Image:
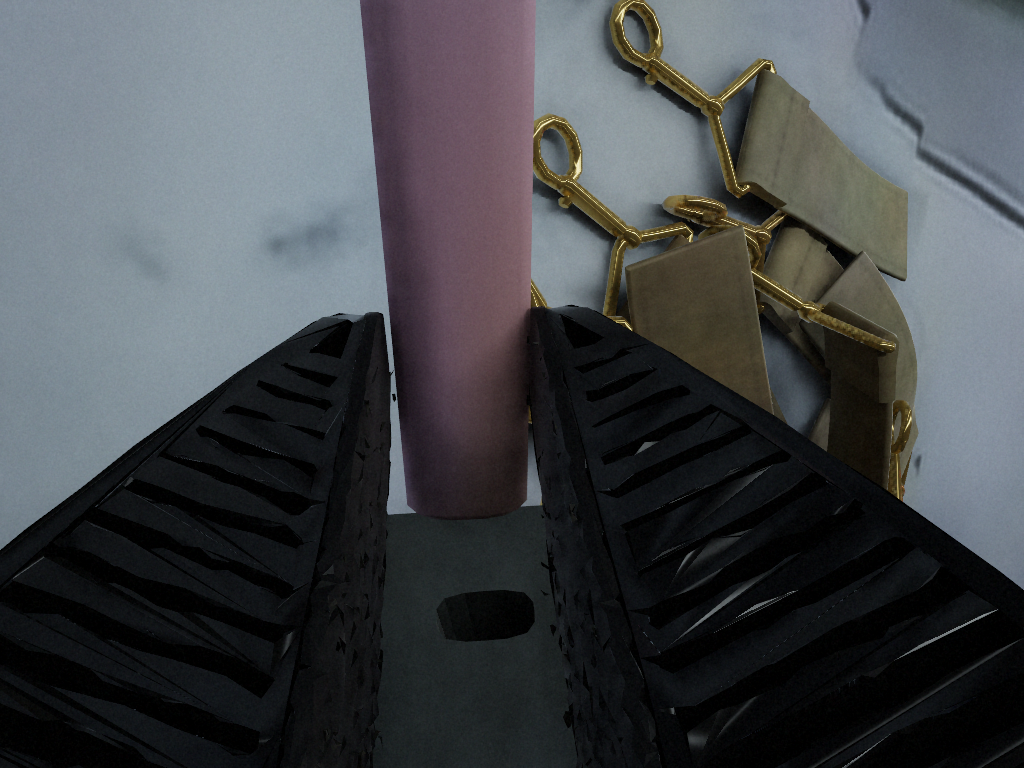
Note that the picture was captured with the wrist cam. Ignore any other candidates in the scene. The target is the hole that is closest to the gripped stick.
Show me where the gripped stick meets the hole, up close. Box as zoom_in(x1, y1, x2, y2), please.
zoom_in(170, 140, 770, 740)
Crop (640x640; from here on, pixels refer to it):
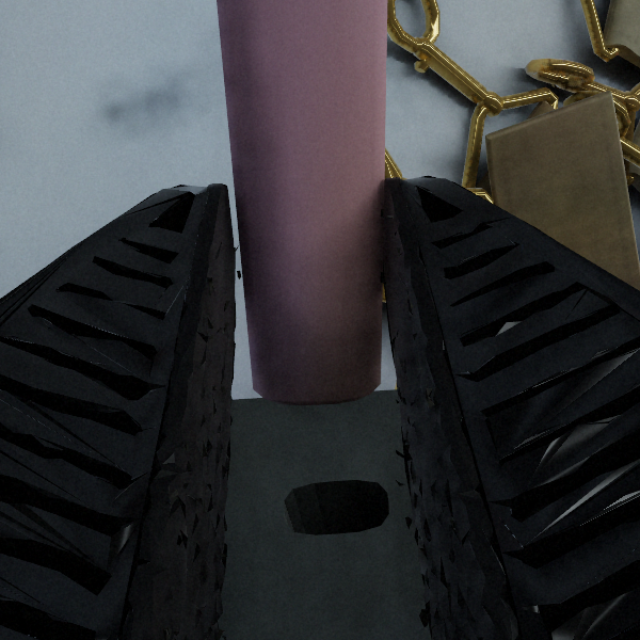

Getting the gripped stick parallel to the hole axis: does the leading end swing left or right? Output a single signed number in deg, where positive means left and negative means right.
-6

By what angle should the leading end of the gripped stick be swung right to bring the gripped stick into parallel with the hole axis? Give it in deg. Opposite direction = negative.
+6

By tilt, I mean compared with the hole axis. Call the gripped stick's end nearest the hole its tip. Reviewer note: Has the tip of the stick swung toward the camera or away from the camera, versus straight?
The tip has swung 19° toward the camera.

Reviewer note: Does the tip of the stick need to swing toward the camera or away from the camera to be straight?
The tip needs to swing 19° away from the camera.

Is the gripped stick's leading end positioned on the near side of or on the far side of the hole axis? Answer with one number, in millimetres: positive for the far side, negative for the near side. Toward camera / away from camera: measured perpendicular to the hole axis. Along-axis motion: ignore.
+0.7

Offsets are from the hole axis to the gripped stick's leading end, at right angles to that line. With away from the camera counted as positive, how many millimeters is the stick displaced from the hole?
0.7 mm
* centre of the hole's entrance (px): (336, 507)
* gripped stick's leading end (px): (317, 390)
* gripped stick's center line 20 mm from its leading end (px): (310, 222)
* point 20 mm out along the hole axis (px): (324, 447)
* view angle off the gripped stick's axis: 43 deg
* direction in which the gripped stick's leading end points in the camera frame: [0.00, 0.77, 0.64]

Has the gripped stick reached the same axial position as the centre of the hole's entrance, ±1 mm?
no
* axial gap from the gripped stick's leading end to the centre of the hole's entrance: 33.0 mm
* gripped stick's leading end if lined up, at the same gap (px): (314, 398)
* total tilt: 20 deg
